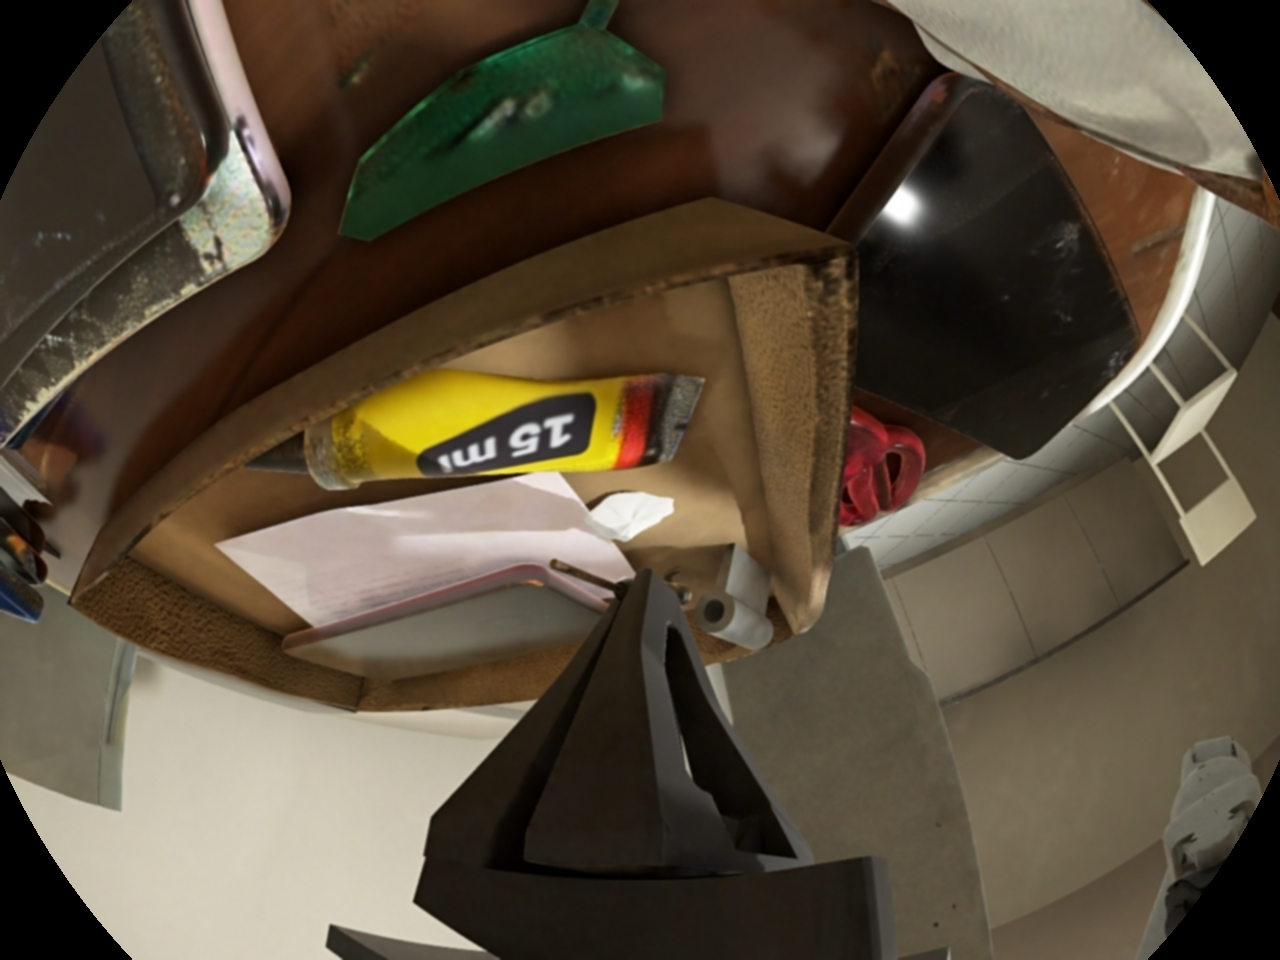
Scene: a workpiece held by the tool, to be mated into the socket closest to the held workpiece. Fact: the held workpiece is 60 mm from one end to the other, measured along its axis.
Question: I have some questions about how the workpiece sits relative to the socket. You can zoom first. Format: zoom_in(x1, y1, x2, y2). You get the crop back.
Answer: zoom_in(640, 540, 740, 640)
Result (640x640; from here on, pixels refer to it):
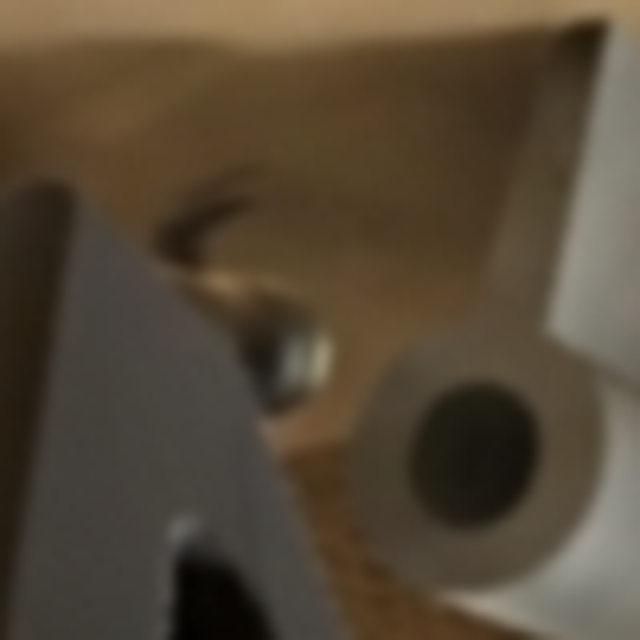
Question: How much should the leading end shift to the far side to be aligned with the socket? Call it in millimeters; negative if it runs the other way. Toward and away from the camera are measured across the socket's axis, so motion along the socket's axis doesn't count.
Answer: -2.2
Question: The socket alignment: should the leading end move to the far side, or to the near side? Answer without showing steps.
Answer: near side
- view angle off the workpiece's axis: 25 degrees
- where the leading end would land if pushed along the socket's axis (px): [440, 439]
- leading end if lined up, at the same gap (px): [304, 369]
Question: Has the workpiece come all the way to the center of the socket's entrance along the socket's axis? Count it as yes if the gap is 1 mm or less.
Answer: no
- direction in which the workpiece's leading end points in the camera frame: [0.49, 0.27, 0.83]
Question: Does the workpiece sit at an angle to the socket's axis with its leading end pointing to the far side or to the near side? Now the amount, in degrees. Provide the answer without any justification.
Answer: 8 degrees to the far side
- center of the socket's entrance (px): [473, 455]
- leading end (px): [268, 352]
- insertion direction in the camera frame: [0.53, 0.43, 0.73]
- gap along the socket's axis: 19.2 mm
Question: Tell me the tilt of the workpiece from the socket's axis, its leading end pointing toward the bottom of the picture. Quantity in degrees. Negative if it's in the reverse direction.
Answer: -8
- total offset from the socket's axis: 2.2 mm
